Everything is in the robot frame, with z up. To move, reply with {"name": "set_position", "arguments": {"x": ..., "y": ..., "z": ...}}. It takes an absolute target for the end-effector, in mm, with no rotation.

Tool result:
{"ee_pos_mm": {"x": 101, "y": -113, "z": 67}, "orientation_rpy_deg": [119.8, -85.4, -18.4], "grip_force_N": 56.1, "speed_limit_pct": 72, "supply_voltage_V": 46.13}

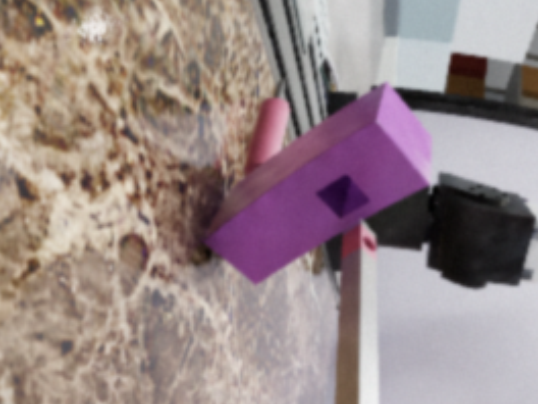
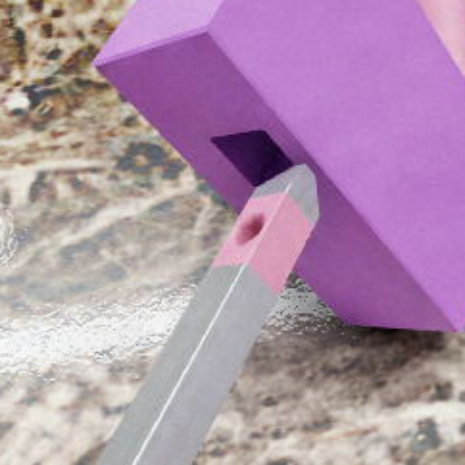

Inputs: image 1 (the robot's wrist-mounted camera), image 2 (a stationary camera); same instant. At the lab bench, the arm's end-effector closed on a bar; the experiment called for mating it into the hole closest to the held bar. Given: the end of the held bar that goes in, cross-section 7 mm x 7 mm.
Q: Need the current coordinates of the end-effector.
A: {"x": 101, "y": -113, "z": 67}
